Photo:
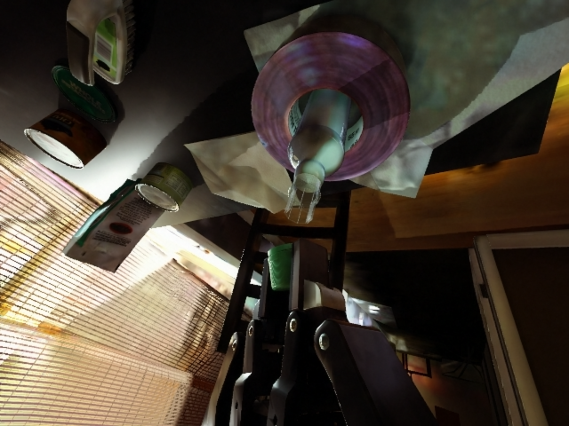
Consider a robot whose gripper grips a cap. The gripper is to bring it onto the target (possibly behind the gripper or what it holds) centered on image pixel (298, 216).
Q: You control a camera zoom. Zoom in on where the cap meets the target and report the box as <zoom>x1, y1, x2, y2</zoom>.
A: <zoom>230, 200, 340, 310</zoom>
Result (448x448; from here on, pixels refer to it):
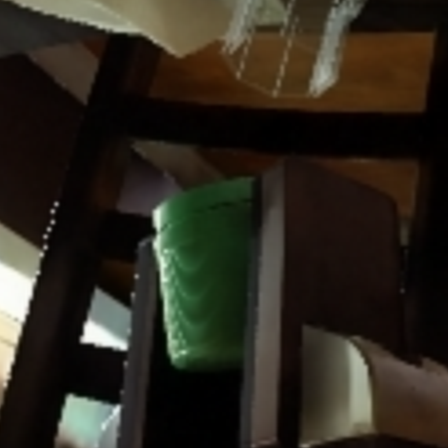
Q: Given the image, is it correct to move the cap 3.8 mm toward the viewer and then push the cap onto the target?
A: No. That move goes the wrong way. Swing the cap's back end 24° to the left and 6° toward the viewer, pivoting on its leading end. Shift the cap 3.8 mm away from the viewer. Then push it straight on.
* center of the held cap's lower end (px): (235, 203)
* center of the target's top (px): (278, 67)
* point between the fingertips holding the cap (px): (261, 214)
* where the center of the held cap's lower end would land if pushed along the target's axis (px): (277, 54)
